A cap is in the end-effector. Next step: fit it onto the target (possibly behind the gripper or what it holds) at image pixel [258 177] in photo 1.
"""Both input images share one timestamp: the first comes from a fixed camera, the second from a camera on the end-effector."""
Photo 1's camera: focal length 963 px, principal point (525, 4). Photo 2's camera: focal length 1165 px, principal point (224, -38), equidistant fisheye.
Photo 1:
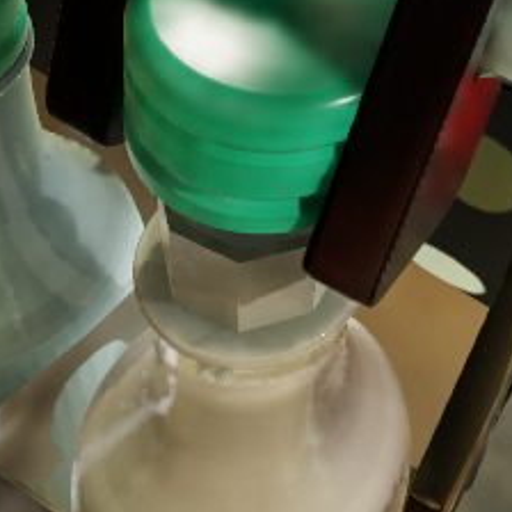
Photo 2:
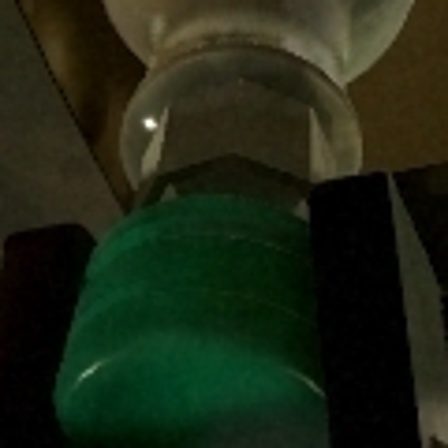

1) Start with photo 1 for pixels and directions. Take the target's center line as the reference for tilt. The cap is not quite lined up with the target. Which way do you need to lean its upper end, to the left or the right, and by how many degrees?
To the left, 3°
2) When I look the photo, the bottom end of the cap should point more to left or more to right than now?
right
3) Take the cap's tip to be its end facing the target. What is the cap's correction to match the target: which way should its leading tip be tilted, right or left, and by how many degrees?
Right, 3 degrees
